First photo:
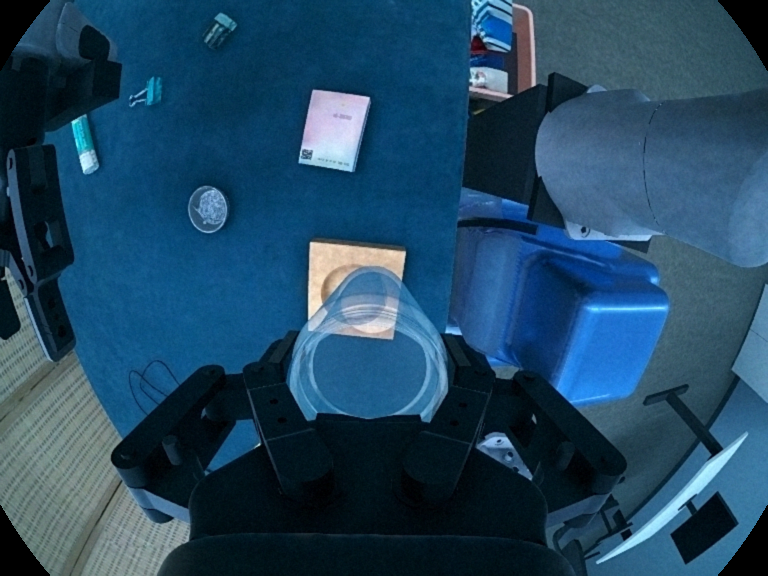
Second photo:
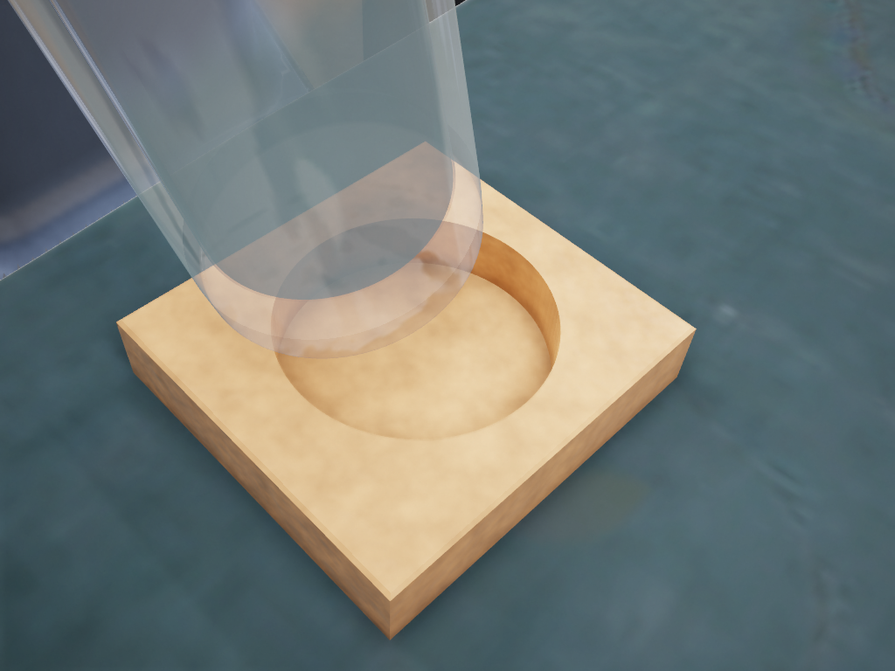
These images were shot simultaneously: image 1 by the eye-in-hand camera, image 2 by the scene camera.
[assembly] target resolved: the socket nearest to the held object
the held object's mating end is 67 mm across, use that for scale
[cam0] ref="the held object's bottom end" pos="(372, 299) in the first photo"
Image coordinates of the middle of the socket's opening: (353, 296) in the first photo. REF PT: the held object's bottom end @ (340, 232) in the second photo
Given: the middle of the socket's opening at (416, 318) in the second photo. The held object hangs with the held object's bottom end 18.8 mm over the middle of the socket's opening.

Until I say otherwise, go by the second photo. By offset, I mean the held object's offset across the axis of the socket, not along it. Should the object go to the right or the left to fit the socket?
It should go to the right.
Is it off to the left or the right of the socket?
left
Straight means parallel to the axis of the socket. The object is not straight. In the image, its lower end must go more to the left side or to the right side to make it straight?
left
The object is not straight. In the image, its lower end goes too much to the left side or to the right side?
right
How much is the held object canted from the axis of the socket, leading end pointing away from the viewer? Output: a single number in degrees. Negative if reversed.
9.8
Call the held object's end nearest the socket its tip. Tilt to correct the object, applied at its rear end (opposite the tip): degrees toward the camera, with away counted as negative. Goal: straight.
-9.8°
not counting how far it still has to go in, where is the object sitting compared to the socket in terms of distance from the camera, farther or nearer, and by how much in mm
farther, 9.9 mm
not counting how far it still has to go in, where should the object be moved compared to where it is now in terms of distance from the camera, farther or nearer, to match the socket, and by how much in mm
nearer, 9.9 mm
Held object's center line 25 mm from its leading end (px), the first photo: (372, 304)
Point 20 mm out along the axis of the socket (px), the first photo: (352, 304)
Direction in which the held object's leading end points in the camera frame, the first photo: [-0.03, -0.15, 0.99]
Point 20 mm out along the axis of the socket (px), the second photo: (419, 260)
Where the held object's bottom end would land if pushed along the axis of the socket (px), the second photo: (343, 288)
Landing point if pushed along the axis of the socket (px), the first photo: (372, 292)
